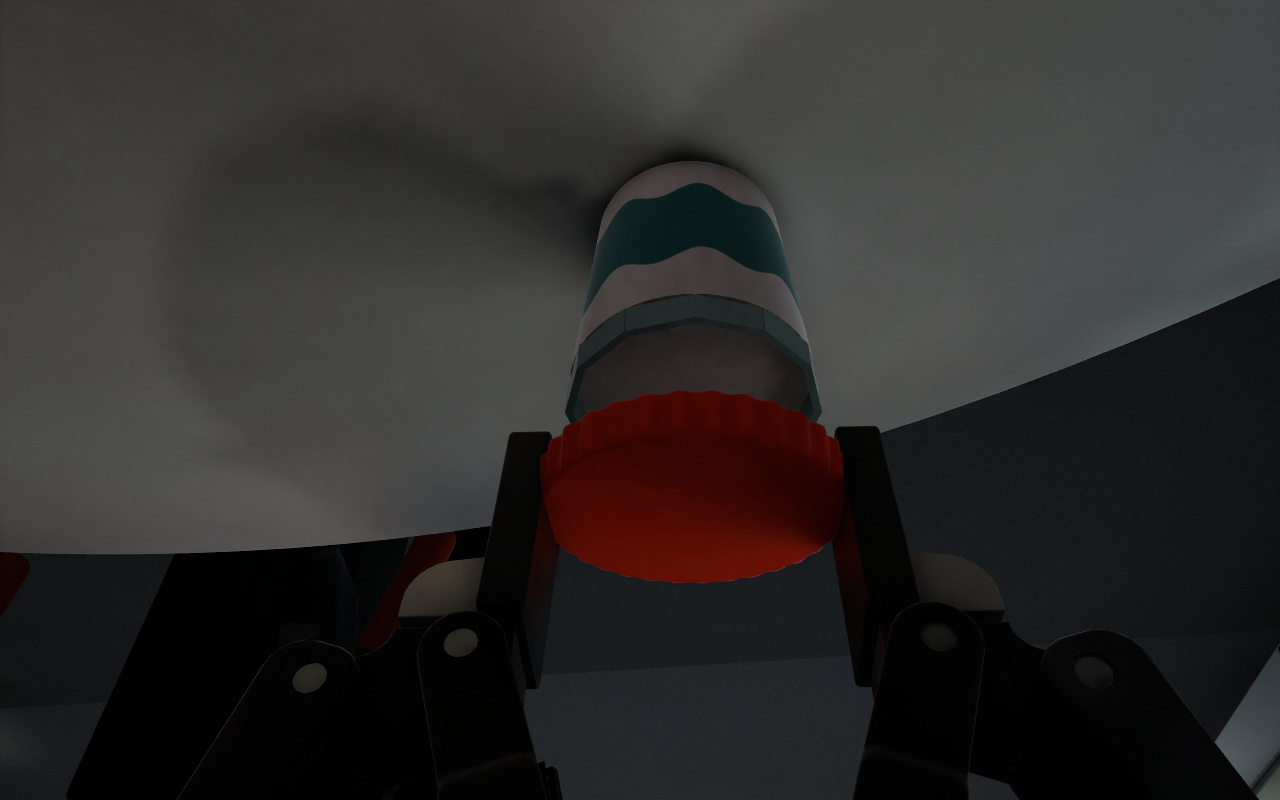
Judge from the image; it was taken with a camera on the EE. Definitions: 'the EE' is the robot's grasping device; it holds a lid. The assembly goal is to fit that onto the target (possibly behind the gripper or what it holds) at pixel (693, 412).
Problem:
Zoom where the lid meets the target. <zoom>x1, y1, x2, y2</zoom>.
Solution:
<zoom>450, 240, 880, 670</zoom>
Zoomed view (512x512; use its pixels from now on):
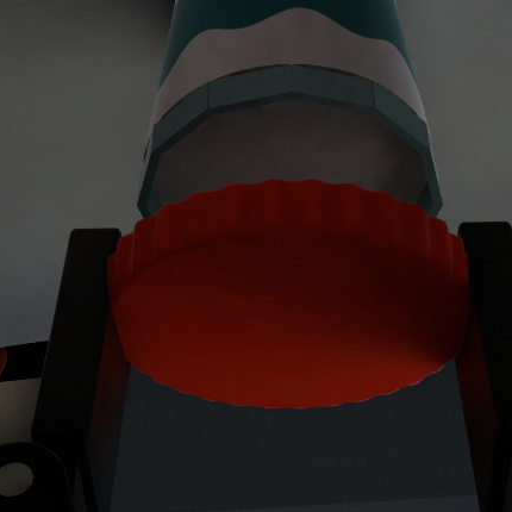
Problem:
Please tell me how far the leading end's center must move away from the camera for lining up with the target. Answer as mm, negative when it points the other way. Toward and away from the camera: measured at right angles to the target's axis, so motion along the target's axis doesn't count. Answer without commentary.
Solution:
-0.3
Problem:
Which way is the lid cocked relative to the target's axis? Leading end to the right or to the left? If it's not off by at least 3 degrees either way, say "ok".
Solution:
ok
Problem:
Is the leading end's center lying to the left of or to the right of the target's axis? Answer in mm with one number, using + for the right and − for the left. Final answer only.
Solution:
-0.5
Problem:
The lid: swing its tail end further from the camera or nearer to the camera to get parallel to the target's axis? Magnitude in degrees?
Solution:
nearer, 7 degrees
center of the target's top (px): (289, 205)
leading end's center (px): (287, 283)
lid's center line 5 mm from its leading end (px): (288, 314)
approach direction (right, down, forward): [0.02, -0.73, 0.68]
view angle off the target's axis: 48 degrees
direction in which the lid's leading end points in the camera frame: [0.02, -0.81, 0.58]
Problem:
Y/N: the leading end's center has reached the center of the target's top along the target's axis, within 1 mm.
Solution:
no
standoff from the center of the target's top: 14.7 mm
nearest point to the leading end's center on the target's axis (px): (291, 281)
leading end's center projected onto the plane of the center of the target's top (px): (286, 206)
